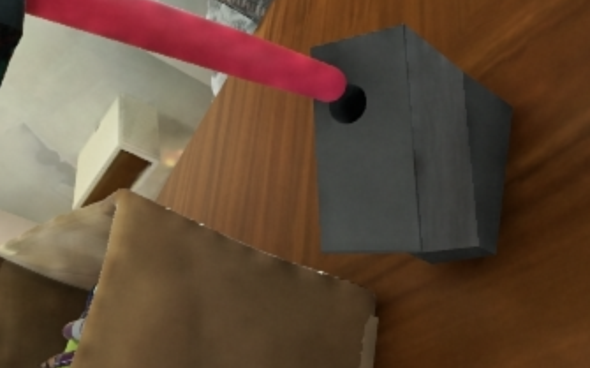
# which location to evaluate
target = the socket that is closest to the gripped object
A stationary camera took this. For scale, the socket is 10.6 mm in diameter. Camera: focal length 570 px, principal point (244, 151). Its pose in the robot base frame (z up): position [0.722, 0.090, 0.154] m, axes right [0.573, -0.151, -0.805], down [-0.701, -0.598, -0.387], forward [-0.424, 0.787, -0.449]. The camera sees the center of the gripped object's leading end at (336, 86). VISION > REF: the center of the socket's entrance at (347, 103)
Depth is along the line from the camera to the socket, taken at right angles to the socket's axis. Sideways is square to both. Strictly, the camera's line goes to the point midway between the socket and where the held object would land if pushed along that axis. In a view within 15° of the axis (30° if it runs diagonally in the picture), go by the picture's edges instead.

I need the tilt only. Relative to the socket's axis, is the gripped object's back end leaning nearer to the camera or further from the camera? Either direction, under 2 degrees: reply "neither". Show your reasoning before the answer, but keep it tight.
Leading end at (336, 86)
50 mm back along its center line: (173, 32)
If it were straight, that would be at (213, 32)
The difference has a component of 41.3 px further from the camera
At about 3.84 px/mm, that's 41.3 / 3.84 = 10.8 mm
Its back end leans asin(10.8 / 50) = 12° that way, so its leading end points nearer to the camera
Answer: further

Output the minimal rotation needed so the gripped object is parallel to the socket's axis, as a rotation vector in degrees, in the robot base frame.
[10, 7, 3]

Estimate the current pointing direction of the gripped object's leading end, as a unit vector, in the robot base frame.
[0.05, 0.32, -0.95]

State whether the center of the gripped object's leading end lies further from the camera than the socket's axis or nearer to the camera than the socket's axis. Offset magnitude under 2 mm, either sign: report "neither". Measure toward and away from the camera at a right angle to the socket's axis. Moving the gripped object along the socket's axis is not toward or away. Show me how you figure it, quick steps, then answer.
Leading end at (336, 86), socket at (347, 103)
Gap along the axis ≈ 3.2 mm
Pushed straight in, it lands at (342, 89)
Its miss has a component of 10.7 px further from the camera
Scale that way ≈ 3.47 px/mm
Offset = 10.7 / 3.47 = 3.1 mm
Answer: further

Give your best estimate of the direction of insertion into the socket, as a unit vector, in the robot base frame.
[-0.09, 0.48, -0.87]

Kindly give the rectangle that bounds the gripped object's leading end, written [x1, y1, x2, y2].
[324, 71, 349, 102]

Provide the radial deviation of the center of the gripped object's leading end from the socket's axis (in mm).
4.2
